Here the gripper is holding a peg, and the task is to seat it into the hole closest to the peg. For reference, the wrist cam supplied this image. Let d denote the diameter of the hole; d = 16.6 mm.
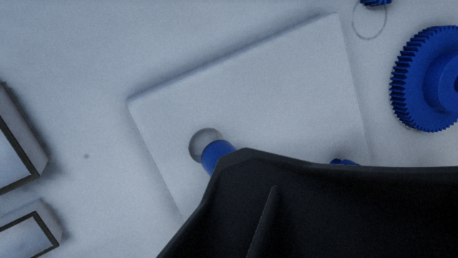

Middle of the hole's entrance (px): [207, 146]
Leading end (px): [218, 156]
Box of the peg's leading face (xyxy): [200, 139, 235, 174]
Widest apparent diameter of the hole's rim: 38 px
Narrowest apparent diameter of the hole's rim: 34 px
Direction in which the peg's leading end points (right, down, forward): [-0.37, -0.28, 0.89]
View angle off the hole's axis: 23.7 degrees
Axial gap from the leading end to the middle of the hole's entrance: 8.2 mm
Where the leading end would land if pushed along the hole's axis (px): [212, 151]
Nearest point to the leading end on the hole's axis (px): [212, 151]
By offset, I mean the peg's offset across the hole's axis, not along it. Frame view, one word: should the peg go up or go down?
up
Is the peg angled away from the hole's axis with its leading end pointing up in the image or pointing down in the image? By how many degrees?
2.8 degrees up
